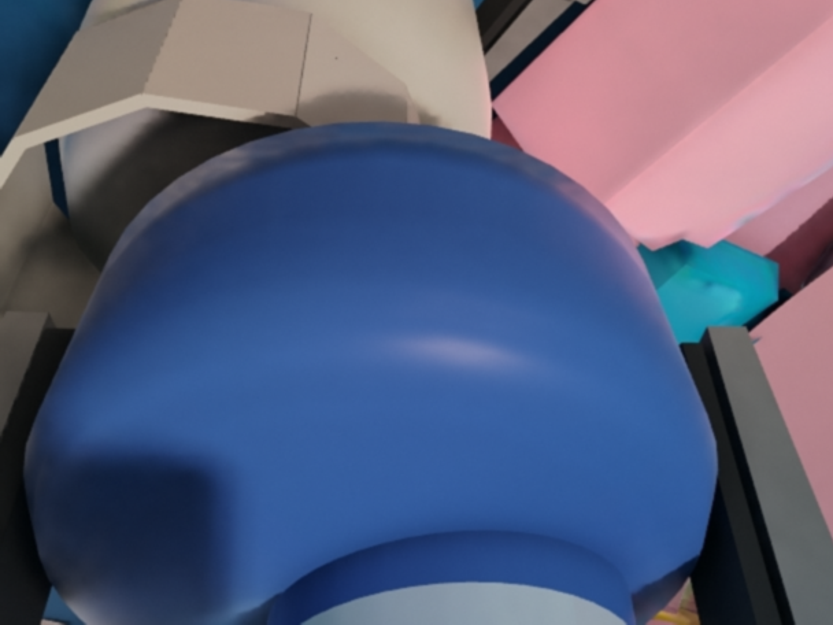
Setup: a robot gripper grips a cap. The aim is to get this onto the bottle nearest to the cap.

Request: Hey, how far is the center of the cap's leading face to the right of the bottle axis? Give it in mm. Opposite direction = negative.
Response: 19.0
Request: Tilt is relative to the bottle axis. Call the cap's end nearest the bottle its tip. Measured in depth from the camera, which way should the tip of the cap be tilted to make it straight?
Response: Toward the camera
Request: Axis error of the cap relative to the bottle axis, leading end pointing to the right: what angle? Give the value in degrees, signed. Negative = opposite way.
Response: 1
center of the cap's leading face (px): (381, 363)
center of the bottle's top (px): (217, 303)
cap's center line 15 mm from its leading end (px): (380, 477)
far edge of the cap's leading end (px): (349, 516)
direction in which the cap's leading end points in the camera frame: [-0.05, -0.67, 0.74]
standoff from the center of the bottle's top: 9.0 mm
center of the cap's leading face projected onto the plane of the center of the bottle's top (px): (382, 305)
